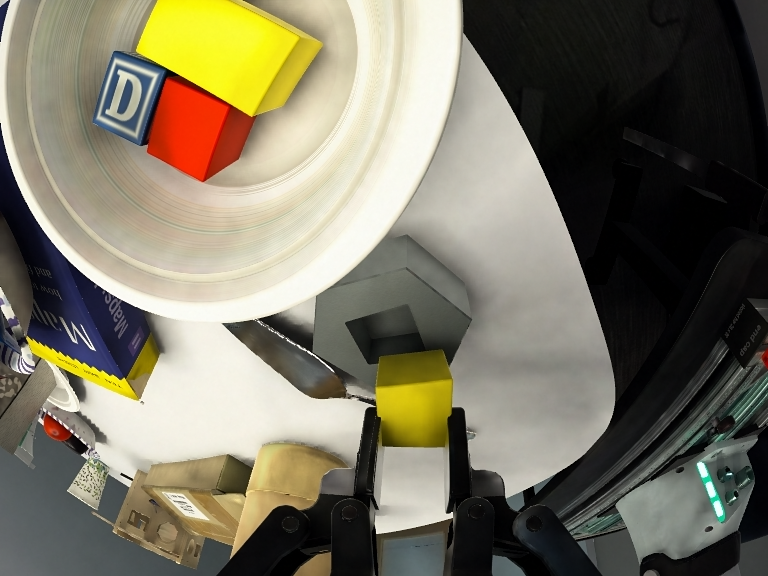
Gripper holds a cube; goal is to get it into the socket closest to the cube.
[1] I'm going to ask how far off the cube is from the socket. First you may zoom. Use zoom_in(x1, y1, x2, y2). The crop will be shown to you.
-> zoom_in(220, 270, 470, 520)
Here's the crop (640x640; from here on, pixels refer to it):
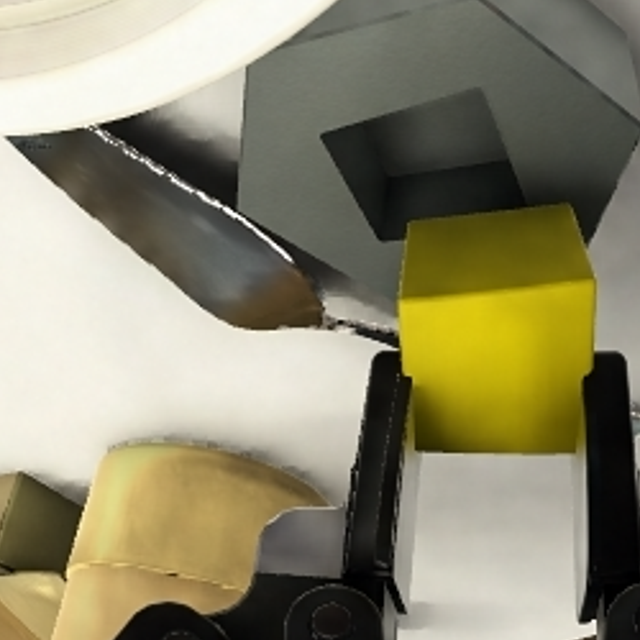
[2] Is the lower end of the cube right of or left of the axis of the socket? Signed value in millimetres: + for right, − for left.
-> 12
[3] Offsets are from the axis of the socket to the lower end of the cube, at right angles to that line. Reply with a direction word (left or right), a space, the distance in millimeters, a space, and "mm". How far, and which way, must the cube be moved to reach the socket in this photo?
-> left 12 mm
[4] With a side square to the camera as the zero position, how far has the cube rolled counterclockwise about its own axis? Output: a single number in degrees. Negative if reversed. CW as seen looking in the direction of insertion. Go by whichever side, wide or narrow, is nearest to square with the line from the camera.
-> -3
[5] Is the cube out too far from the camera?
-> Yes
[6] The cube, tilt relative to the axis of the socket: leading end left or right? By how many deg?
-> Left, 1°
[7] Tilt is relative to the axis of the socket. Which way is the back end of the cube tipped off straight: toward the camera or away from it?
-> The back end is tipped toward the camera.
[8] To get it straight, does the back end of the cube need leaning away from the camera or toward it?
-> Away from the camera
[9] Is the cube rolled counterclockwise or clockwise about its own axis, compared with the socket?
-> Clockwise
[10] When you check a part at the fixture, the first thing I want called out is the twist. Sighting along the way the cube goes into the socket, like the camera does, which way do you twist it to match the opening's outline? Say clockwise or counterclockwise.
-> counterclockwise
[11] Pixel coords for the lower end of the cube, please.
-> [490, 287]
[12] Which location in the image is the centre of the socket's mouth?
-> [427, 176]
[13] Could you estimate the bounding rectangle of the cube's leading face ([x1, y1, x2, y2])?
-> [408, 204, 570, 359]
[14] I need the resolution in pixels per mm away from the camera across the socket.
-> 4.2
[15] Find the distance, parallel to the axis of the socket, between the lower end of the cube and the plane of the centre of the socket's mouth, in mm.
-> 10 mm
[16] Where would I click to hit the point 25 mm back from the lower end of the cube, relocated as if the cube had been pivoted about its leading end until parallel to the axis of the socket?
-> [488, 411]
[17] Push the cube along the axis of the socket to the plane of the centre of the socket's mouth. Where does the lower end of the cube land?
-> [491, 242]
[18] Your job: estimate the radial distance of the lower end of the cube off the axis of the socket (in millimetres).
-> 20 mm
